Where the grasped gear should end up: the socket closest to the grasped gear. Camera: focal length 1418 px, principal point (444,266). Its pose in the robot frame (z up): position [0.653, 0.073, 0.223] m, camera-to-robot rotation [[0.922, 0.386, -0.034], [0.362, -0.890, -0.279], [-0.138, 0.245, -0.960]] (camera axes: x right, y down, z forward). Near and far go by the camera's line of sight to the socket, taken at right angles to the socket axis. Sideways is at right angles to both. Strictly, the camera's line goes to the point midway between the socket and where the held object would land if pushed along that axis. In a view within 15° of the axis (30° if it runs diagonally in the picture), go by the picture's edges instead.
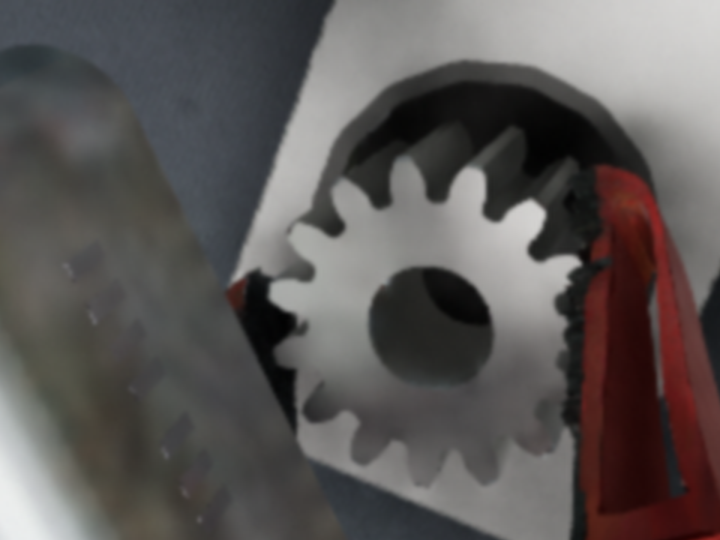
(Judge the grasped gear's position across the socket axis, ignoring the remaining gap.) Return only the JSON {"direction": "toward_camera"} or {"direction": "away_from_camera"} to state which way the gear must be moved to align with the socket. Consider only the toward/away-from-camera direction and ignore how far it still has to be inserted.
{"direction": "toward_camera"}
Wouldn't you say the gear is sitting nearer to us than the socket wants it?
No
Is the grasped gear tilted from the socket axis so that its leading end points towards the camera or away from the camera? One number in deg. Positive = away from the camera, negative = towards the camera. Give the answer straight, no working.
-4
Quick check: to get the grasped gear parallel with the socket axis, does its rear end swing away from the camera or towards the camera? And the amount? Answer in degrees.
4° towards
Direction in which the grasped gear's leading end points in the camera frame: [0.24, -0.27, 0.93]
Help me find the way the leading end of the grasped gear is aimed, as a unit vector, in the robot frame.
[0.09, 0.06, -0.99]
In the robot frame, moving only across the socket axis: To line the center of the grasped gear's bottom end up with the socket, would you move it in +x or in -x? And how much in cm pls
0.1 cm -x
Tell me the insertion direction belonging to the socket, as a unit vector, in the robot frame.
[0.00, 0.00, -1.00]
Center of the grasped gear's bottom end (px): (475,272)
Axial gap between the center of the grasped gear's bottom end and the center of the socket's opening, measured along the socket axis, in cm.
Unclear from nearly end-on: probably 0 to 1.7 cm. A side view would settle it.
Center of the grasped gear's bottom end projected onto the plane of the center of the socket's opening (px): (479,264)
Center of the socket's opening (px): (483,238)
